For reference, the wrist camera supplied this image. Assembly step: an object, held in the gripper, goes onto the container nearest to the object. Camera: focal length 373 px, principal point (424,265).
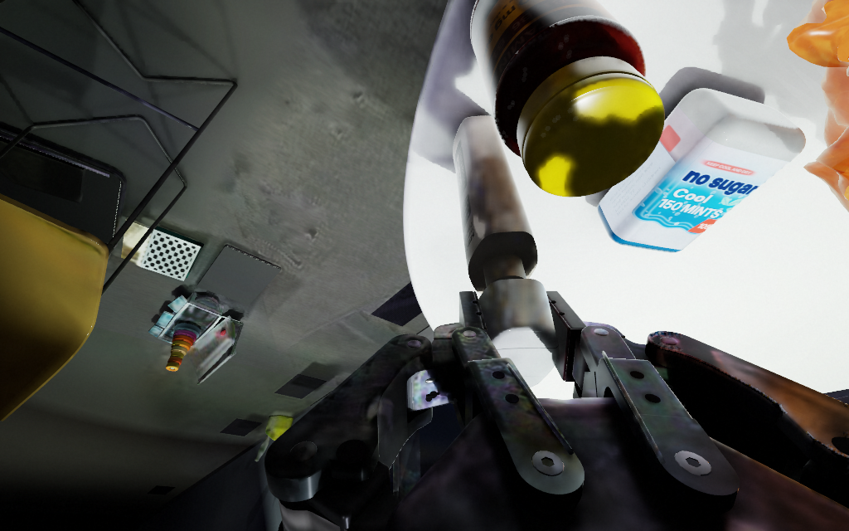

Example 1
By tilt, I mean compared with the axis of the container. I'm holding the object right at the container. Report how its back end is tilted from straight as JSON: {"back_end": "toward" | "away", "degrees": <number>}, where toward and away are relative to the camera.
{"back_end": "toward", "degrees": 5}
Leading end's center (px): (509,314)
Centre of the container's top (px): (507,288)
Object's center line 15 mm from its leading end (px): (515,344)
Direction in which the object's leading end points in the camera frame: [0.00, -0.71, 0.70]
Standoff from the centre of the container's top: 12 mm
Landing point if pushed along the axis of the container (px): (505,291)
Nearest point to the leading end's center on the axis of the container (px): (513,311)
